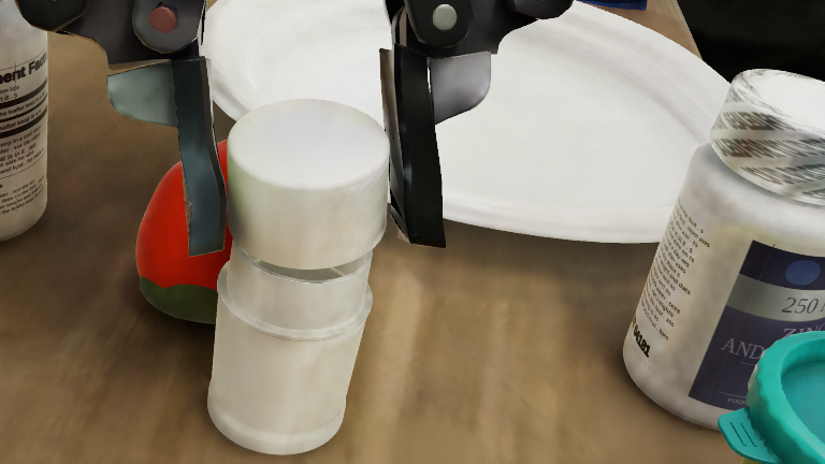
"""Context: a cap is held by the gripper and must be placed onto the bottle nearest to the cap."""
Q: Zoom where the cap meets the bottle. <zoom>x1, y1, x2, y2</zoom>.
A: <zoom>140, 70, 420, 350</zoom>
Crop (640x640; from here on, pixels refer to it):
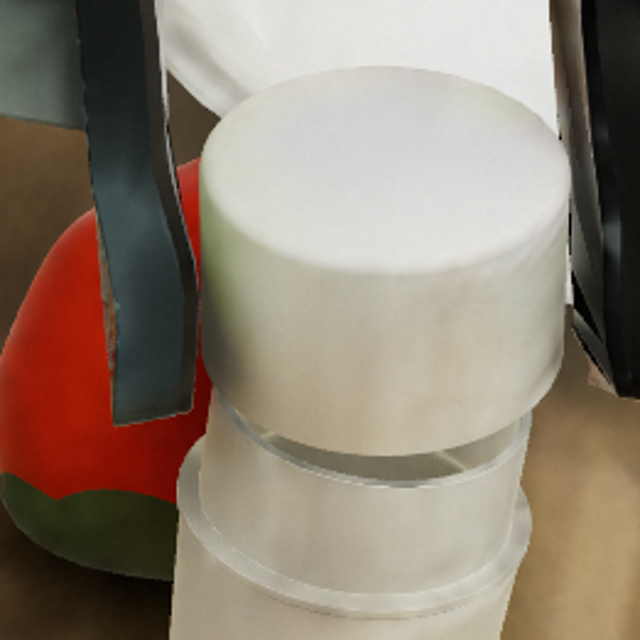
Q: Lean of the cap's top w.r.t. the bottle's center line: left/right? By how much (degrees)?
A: left, 6 deg
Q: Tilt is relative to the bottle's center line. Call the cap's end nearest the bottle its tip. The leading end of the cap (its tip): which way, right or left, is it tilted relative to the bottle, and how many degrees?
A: Right, 6°
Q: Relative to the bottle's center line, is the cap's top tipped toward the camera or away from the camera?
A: toward
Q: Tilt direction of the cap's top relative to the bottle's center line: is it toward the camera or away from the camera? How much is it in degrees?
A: toward, 6 deg
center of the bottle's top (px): (374, 390)
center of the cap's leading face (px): (383, 340)
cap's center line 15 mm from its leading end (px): (385, 202)
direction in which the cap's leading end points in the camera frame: [-0.07, 0.79, 0.61]
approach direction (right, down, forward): [-0.18, 0.84, 0.51]
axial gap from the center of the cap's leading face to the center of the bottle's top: 5 mm
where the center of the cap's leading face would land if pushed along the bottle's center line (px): (376, 388)
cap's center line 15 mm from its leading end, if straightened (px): (405, 195)
